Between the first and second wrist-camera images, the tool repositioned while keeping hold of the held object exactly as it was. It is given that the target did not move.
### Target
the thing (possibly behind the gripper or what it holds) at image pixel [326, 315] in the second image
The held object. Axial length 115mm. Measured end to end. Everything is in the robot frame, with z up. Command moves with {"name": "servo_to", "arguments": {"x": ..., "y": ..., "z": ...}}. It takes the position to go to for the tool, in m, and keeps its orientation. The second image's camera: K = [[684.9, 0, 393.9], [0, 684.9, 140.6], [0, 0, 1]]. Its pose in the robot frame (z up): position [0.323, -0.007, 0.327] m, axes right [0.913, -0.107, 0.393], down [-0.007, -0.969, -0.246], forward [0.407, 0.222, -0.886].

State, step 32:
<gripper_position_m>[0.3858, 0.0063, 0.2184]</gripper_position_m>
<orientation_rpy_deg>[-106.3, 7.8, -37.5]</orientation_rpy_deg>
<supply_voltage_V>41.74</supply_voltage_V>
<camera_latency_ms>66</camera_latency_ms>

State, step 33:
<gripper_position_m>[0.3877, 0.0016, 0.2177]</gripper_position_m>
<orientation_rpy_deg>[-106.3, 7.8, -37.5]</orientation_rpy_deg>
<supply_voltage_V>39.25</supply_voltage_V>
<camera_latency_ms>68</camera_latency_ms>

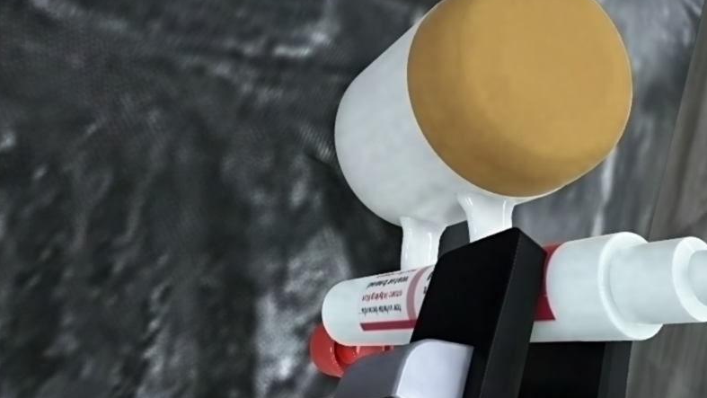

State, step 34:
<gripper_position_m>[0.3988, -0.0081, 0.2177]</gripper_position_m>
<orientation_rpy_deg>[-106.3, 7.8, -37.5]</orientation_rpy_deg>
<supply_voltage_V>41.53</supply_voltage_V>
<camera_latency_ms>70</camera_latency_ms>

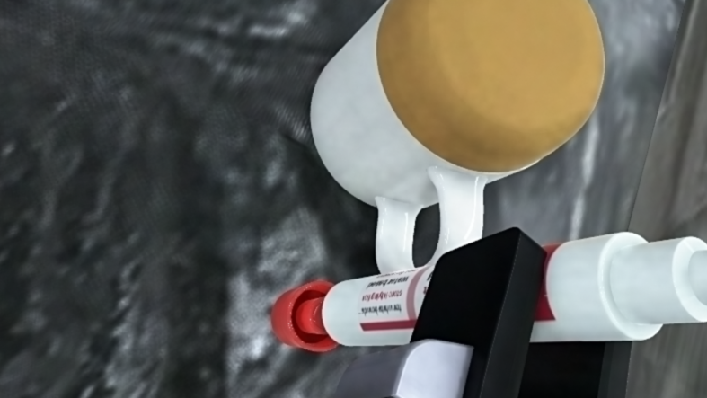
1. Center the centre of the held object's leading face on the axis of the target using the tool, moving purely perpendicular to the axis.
{"name": "servo_to", "arguments": {"x": 0.3930, "y": -0.0081, "z": 0.2177}}

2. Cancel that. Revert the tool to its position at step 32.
{"name": "servo_to", "arguments": {"x": 0.3858, "y": 0.0063, "z": 0.2184}}

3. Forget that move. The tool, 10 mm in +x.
{"name": "servo_to", "arguments": {"x": 0.4088, "y": -0.0081, "z": 0.2177}}
